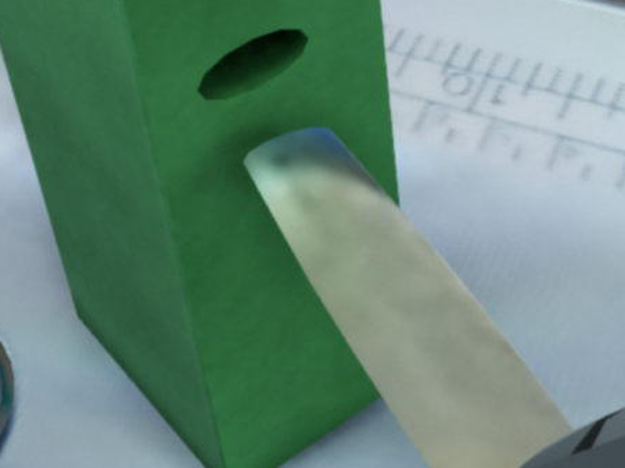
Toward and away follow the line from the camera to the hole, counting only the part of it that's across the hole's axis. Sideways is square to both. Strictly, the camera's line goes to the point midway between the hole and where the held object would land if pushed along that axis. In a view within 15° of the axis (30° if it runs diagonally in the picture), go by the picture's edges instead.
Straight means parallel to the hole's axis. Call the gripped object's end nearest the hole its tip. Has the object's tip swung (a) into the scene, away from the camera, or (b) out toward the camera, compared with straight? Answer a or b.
a

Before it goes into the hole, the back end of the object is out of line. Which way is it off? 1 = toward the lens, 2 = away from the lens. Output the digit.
1

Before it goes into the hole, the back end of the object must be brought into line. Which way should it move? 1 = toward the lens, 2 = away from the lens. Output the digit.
2

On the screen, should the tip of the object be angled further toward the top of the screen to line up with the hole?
No

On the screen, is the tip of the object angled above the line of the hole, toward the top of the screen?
Yes

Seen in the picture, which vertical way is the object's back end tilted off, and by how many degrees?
Down, 10°

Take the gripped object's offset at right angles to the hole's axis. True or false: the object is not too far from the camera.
False

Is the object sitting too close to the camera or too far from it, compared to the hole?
Too far

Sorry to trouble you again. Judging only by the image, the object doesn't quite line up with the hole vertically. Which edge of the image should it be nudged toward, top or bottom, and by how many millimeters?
Top, 4.0 mm

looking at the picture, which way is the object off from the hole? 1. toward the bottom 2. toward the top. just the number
1
